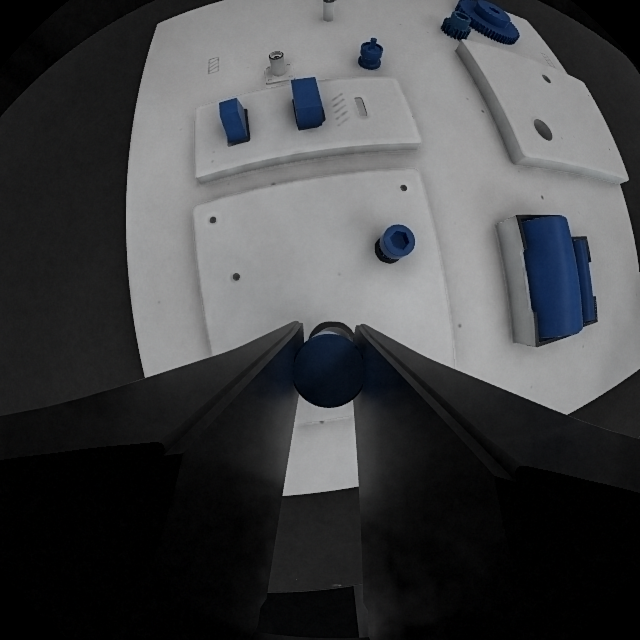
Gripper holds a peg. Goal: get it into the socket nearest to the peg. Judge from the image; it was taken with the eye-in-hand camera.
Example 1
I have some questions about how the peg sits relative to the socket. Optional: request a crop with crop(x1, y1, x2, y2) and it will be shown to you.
crop(270, 310, 400, 440)
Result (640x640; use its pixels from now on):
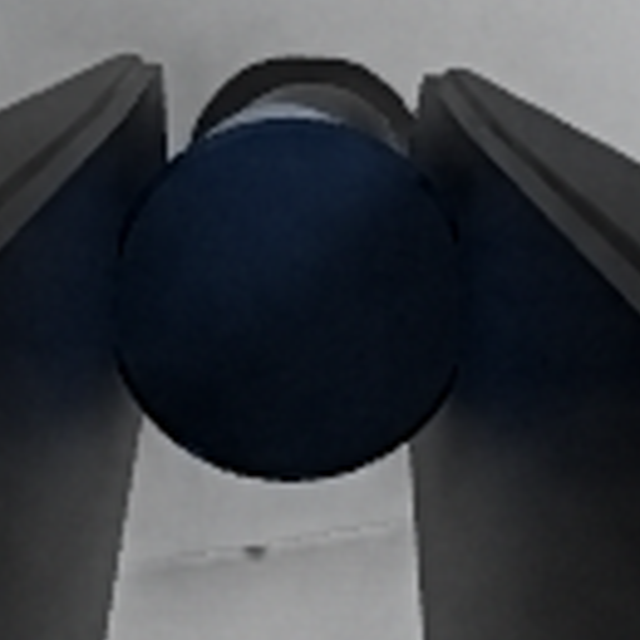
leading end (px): (280, 206)
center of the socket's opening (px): (309, 180)
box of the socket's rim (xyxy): [212, 84, 406, 275]
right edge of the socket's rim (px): (407, 180)
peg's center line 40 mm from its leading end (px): (288, 276)
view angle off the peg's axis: 5°
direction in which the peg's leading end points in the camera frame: [0.02, 0.03, 1.00]
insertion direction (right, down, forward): [0.00, -0.04, 1.00]
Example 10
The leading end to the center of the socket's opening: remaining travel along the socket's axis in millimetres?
Can't tell exactly from nearly end-on: probably 7 to 20 mm. A side view would help.
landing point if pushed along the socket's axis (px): (277, 183)
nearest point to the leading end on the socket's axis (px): (316, 203)
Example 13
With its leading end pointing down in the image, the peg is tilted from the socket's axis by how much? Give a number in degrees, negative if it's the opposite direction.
+4
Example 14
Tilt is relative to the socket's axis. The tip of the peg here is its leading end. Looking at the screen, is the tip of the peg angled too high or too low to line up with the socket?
Too low
